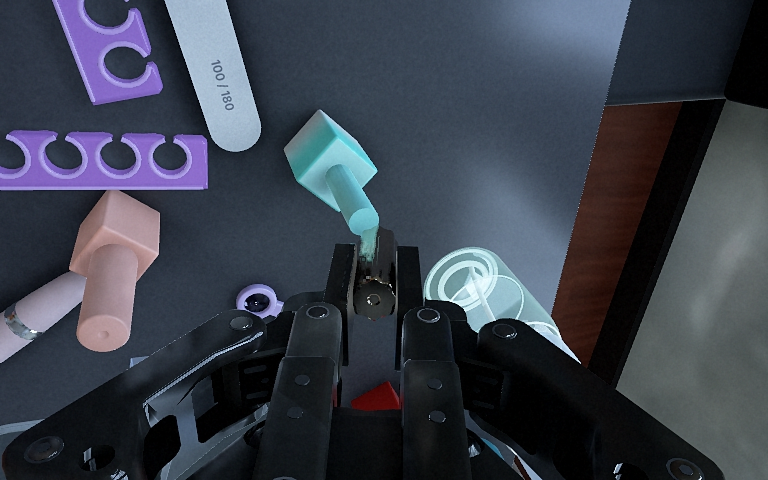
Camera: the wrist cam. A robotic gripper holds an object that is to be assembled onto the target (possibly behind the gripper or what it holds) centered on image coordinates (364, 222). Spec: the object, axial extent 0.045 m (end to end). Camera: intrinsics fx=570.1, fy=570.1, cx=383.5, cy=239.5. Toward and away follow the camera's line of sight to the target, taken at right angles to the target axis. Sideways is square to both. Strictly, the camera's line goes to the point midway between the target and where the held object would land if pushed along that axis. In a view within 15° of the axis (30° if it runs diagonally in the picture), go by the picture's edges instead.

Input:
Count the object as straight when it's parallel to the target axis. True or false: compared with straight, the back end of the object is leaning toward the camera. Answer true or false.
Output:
true
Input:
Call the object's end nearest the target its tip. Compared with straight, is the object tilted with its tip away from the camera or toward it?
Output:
It's tilted with its tip away from the camera.
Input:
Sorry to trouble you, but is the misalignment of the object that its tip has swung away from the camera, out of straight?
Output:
Yes
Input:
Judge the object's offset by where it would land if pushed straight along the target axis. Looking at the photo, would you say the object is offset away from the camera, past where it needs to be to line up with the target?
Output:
Yes
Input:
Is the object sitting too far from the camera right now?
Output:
Yes
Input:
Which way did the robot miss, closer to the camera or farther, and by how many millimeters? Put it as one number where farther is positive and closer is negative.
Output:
+6.4 mm
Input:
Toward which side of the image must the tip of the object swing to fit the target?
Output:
Left
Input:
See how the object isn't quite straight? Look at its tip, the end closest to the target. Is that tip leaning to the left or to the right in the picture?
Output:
Right
